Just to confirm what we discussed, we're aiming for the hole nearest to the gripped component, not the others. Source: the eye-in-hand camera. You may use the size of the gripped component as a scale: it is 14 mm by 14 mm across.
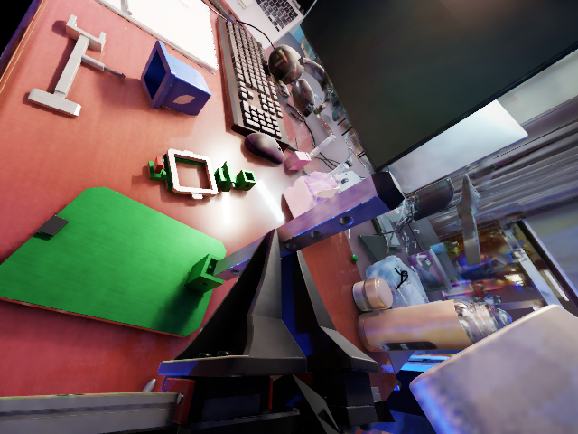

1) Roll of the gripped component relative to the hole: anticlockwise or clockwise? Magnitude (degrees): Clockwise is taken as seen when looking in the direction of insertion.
4° anticlockwise

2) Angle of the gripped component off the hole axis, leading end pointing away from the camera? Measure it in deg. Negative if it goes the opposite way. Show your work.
Leading end at x=220, y=272
50 mm back along its center line: x=254, y=255
If it were straight, that would be at x=250, y=255
The difference has a component of 3.5 px further from the camera
At about 1.08 px/mm, that's 3.5 / 1.08 = 3.2 mm
Its rear end leans asin(3.2 / 50) = 4° that way, so its leading end points nearer to the camera
So: -4

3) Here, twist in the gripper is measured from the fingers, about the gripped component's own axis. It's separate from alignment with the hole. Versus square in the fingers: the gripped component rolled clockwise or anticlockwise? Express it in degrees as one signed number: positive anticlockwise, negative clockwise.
-1

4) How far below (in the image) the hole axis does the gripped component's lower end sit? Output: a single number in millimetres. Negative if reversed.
+5.2

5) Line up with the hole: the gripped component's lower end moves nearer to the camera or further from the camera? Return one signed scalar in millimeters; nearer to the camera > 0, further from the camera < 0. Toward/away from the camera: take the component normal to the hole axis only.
-7.2

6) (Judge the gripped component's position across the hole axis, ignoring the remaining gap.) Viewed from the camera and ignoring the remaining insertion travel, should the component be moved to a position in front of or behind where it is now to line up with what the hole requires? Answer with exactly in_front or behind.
behind
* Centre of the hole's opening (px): x=215, y=268
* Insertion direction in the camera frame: [-0.66, 0.43, 0.62]
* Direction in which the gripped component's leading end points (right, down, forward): [-0.71, 0.41, 0.57]
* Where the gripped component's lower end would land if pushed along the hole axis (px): x=212, y=277
